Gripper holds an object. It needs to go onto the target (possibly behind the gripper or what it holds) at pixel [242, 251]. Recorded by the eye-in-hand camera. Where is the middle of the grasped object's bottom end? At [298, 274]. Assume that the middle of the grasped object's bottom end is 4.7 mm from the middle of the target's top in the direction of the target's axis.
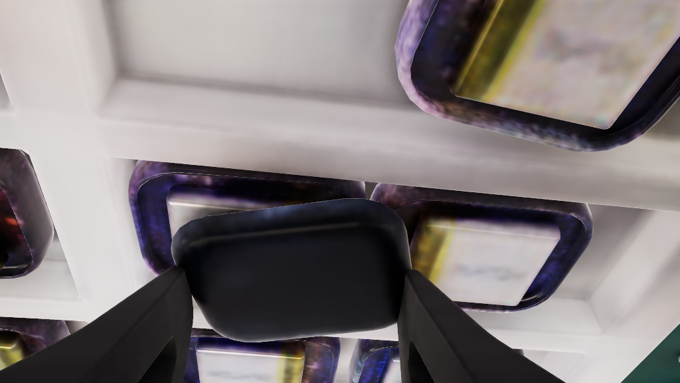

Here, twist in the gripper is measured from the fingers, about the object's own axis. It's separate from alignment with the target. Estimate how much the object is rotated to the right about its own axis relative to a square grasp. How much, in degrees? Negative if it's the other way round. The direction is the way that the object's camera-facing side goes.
-13

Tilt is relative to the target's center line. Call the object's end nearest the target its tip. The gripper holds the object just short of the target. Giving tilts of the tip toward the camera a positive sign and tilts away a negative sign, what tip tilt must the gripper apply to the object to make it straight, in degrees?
+4°

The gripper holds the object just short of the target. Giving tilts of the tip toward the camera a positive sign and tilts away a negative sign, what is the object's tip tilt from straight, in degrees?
-4°

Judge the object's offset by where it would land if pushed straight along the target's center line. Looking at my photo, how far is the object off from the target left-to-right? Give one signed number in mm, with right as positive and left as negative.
+12.0 mm

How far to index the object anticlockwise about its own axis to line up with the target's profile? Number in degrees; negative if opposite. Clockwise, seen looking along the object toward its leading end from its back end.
-17

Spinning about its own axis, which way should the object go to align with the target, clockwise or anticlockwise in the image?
It should go clockwise.

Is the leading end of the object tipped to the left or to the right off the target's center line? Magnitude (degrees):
1° right

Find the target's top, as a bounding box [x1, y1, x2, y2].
[164, 201, 317, 292]

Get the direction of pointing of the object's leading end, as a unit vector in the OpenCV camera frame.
[0.00, -0.66, 0.75]

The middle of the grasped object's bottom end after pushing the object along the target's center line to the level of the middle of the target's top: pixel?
[299, 256]

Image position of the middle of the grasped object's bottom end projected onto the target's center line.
[239, 269]
